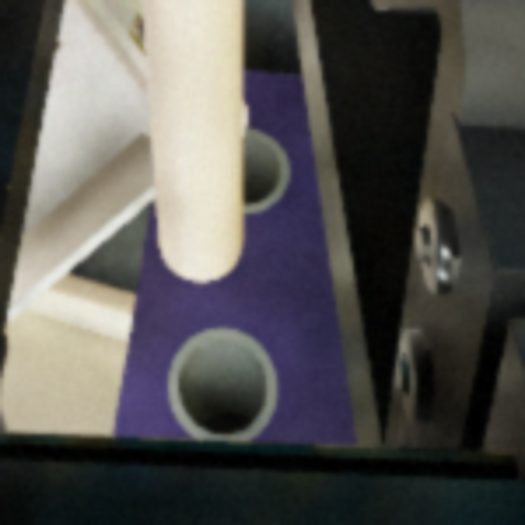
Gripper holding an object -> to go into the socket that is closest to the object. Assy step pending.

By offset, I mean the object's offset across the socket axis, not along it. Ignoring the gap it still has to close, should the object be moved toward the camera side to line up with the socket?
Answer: No
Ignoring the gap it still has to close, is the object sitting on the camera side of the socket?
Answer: Yes
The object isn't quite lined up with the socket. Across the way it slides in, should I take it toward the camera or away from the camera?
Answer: away
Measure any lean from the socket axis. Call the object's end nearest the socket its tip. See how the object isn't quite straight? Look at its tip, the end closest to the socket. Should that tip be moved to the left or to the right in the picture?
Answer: Right
